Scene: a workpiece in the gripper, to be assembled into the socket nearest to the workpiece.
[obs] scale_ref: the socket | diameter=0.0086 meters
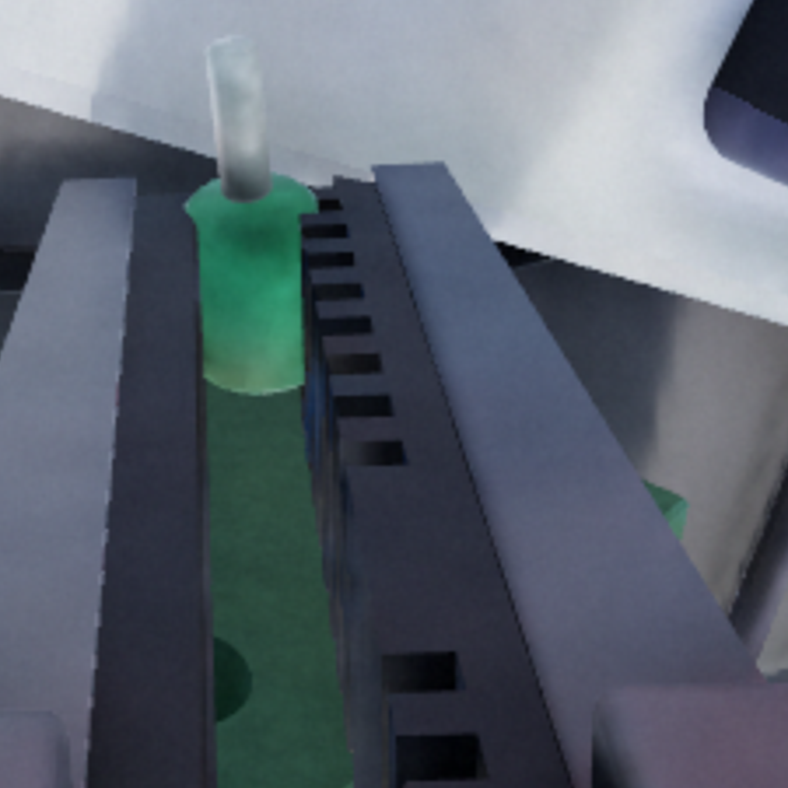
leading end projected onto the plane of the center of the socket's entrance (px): (235, 677)
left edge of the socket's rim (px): (90, 667)

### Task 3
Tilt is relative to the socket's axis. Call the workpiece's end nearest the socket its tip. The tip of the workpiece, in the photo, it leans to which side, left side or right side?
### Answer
right

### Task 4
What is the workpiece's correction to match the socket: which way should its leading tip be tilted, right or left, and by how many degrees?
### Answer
Left, 10 degrees
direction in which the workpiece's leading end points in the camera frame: [0.13, 0.88, 0.45]
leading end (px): (265, 364)
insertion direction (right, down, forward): [-0.04, 0.88, 0.47]
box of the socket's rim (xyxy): [90, 625, 252, 729]
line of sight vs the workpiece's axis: 61°
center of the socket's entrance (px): (171, 675)
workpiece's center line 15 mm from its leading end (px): (235, 76)

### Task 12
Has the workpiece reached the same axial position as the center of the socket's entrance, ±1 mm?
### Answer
no
